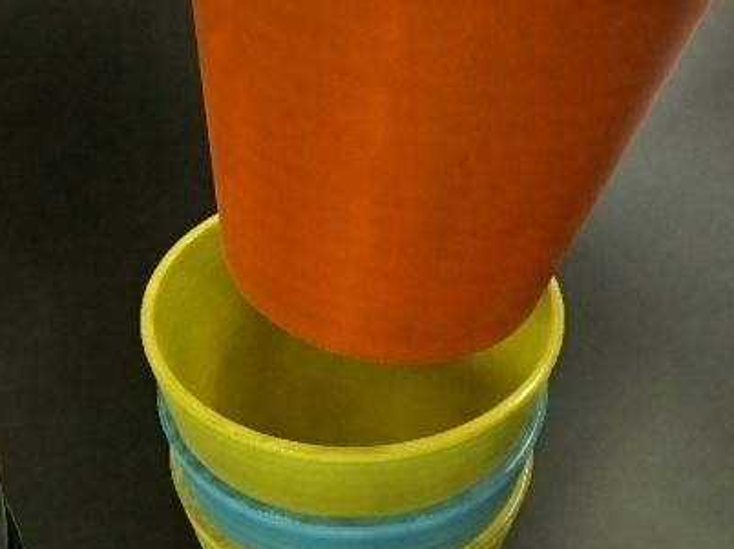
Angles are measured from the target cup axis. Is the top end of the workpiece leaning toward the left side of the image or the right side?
Right side

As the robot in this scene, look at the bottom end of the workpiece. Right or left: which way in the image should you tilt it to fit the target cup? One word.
right

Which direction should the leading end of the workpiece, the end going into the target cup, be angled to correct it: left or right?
right

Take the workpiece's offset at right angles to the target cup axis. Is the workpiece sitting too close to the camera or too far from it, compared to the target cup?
Too close

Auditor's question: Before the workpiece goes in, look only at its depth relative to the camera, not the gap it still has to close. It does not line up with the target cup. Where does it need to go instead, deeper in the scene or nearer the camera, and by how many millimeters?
Deeper in the scene, 4.3 mm

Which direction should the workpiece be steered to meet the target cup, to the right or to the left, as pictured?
It should be steered to the left.

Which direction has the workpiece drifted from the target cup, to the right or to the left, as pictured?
It has drifted to the right.

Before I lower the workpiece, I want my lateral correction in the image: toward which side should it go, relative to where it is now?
The left.
